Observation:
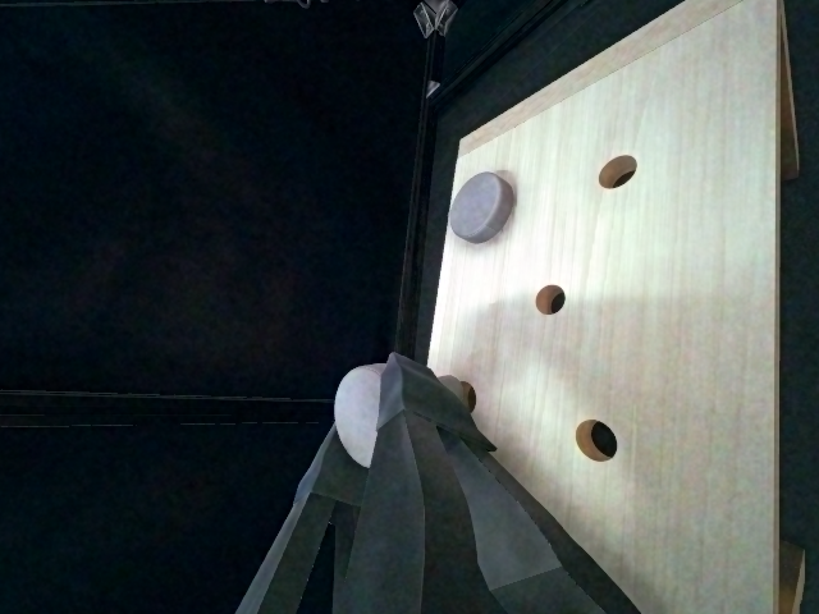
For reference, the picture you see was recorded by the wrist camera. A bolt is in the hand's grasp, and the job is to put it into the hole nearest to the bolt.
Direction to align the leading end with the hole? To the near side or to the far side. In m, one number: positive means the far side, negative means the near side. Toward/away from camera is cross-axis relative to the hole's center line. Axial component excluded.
-0.0019
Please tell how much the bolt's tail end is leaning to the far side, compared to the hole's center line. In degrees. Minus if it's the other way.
-13
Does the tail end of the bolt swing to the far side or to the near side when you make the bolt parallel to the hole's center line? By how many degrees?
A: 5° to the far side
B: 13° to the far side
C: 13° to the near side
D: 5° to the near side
B
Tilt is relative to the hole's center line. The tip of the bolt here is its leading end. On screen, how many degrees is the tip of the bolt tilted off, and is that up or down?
11°, up
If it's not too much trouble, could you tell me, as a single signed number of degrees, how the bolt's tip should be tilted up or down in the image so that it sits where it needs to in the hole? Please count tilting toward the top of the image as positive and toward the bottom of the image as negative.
-11°
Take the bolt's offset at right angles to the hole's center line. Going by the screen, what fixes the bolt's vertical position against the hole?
Bring it lower
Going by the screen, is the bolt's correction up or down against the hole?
The correction is down on the screen.
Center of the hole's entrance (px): [463, 398]
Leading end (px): [450, 390]
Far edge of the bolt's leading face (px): [438, 390]
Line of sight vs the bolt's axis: 34°
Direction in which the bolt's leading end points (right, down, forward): [0.64, 0.05, 0.77]
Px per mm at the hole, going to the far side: 1.6
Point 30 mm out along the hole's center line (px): [414, 396]
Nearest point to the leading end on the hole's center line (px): [453, 398]
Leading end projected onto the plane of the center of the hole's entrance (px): [460, 390]
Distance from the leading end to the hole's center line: 0.0039 m
